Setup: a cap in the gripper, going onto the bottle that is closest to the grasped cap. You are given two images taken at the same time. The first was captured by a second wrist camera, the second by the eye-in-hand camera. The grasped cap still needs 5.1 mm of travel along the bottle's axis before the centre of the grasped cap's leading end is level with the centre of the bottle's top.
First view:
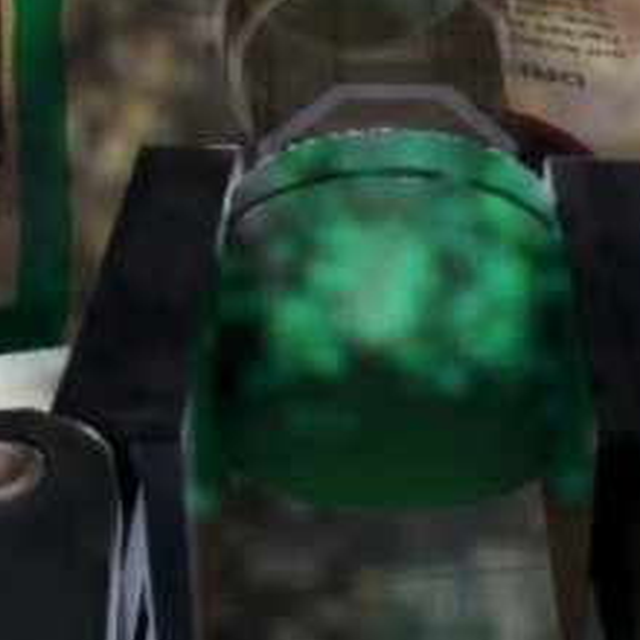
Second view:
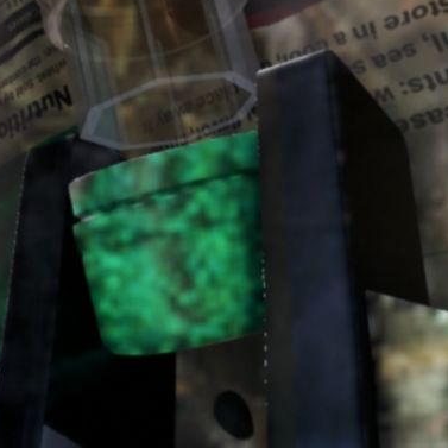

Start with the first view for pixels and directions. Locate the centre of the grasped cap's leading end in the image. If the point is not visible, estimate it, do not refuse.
[392, 231]
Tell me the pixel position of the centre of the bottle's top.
[384, 183]
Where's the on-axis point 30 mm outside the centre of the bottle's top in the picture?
[423, 513]
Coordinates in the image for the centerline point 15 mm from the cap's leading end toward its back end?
[388, 413]
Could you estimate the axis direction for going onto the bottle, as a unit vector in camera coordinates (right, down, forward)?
[-0.09, -0.74, 0.67]
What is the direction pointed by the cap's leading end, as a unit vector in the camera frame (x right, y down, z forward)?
[0.01, -0.85, 0.52]
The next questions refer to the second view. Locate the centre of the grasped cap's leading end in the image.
[183, 157]
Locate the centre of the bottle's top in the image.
[172, 114]
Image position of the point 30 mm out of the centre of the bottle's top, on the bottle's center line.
[240, 403]
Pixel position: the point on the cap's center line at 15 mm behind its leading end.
[218, 298]
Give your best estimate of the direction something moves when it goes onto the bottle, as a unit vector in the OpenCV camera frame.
[-0.21, -0.91, 0.36]
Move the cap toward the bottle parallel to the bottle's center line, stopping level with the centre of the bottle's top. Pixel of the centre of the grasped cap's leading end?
[173, 114]
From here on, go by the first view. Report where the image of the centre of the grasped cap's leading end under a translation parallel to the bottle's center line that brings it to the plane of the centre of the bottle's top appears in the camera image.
[386, 184]
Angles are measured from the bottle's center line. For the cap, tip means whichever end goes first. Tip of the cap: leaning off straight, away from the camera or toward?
Toward
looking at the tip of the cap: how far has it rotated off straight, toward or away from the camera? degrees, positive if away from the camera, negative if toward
-11°
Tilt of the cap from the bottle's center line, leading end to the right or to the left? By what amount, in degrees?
Right, 7°
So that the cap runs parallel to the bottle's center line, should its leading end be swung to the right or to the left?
Left
